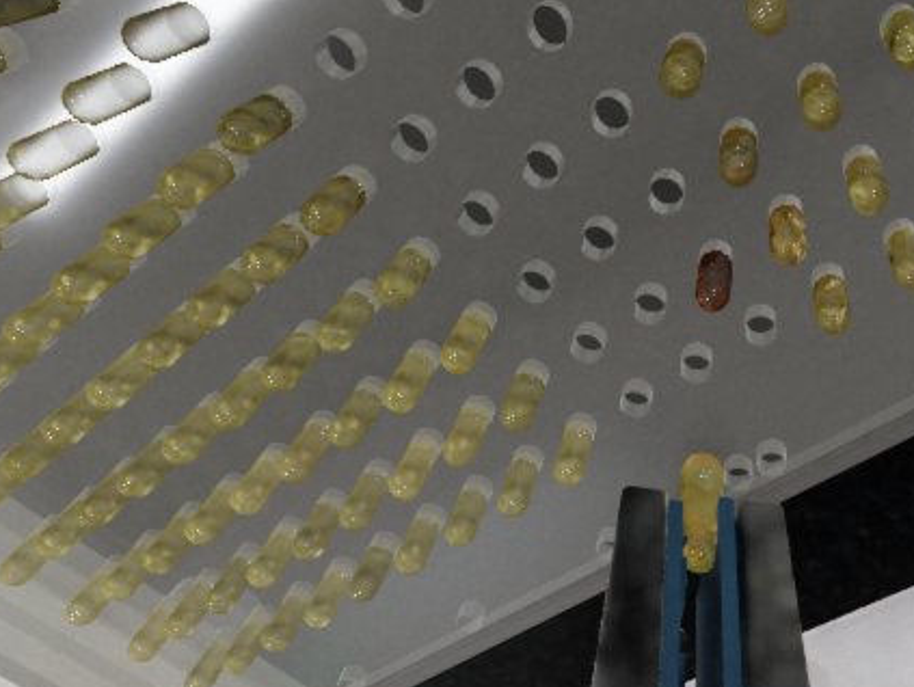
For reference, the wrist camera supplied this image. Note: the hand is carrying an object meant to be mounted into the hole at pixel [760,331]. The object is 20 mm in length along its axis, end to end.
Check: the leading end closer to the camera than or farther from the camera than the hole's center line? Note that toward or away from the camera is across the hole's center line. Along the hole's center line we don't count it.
Closer

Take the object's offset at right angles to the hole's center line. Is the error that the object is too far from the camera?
No

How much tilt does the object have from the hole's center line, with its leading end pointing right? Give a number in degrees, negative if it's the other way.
-1

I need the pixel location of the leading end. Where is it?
[703, 457]

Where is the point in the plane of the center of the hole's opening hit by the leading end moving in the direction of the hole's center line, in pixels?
[715, 306]

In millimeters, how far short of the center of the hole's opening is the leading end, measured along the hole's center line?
49 mm

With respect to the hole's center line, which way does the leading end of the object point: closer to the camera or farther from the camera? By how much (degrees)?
12° closer
